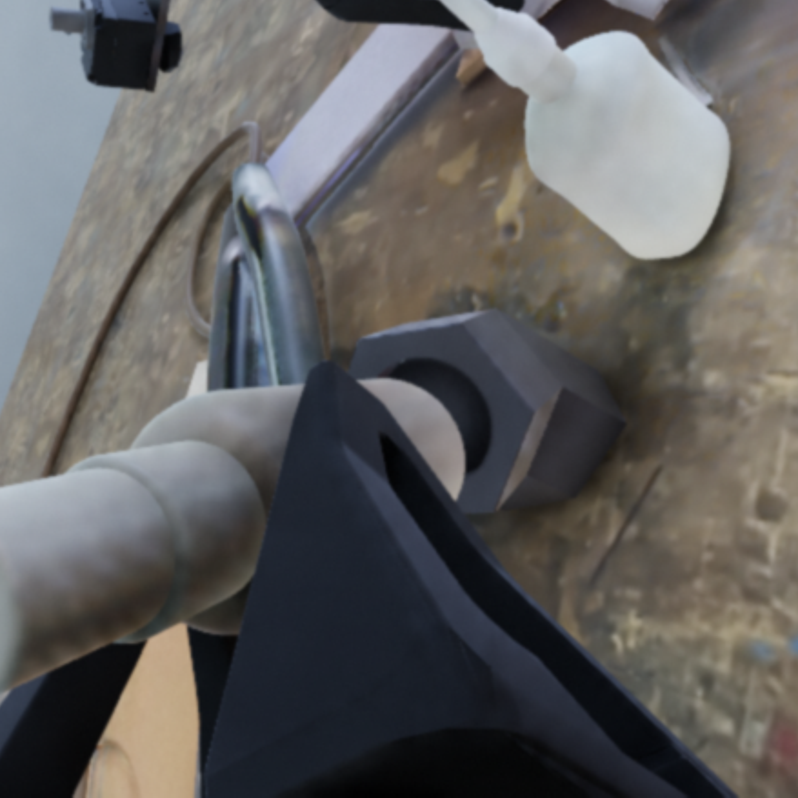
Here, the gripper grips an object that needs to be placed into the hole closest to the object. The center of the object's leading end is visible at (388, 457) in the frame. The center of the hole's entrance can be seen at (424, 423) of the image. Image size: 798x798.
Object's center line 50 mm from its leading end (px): (285, 491)
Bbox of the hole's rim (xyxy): [362, 357, 490, 489]
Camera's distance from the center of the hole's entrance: 21.4 cm
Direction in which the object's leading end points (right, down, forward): [0.45, 0.00, 0.89]
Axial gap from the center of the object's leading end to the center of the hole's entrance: 38.8 mm
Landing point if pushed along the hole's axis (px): (446, 417)
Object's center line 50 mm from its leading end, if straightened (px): (270, 538)

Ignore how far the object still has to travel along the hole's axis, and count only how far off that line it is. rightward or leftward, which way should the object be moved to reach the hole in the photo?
leftward

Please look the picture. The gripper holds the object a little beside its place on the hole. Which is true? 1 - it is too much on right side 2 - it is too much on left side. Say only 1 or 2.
1

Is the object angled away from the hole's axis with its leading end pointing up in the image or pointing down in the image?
Down

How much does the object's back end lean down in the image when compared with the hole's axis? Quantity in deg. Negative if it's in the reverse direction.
-9

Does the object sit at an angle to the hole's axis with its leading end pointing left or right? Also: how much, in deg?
Left, 2°

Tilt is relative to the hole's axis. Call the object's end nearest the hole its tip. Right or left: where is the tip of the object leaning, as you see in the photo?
left

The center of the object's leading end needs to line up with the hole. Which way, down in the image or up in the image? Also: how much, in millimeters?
Down, 2.3 mm
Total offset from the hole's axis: 6.0 mm
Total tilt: 9°
